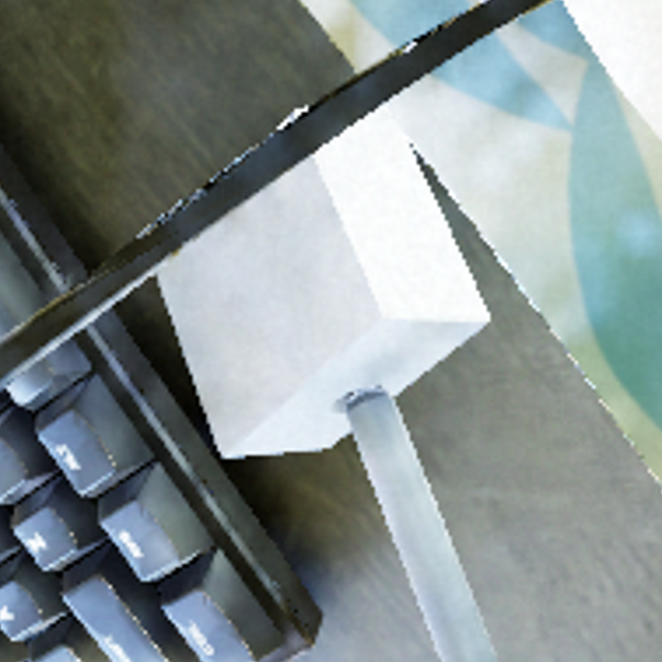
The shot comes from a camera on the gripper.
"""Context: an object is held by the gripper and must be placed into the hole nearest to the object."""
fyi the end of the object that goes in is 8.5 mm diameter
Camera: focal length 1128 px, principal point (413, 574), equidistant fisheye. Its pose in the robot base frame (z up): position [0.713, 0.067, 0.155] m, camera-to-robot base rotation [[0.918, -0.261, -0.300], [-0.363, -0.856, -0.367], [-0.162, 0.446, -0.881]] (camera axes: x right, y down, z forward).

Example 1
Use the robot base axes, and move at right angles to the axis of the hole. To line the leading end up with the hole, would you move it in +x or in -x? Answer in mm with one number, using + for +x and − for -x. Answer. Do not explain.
-4.0
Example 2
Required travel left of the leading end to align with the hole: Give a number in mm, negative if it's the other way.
1.7
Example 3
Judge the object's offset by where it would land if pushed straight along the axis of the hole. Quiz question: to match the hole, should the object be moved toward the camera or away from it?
Away from it
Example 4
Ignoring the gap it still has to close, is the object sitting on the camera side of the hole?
Yes
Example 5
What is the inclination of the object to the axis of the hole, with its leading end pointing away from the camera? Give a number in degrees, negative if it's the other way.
0
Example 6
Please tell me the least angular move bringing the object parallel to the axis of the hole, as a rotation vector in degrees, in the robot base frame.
[0, 0, 1]
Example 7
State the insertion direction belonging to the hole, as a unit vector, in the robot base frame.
[-0.15, 0.85, -0.50]
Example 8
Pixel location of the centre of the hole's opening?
(356, 399)
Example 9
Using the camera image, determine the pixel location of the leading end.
(362, 389)
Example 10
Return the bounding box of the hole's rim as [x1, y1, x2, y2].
[329, 385, 383, 413]
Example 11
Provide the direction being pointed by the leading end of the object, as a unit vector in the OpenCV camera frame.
[-0.36, -0.92, 0.17]
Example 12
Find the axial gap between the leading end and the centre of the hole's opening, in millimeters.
1.8
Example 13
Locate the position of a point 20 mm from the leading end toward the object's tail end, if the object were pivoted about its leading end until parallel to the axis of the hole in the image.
(406, 495)
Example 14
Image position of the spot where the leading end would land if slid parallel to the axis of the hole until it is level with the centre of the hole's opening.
(358, 379)
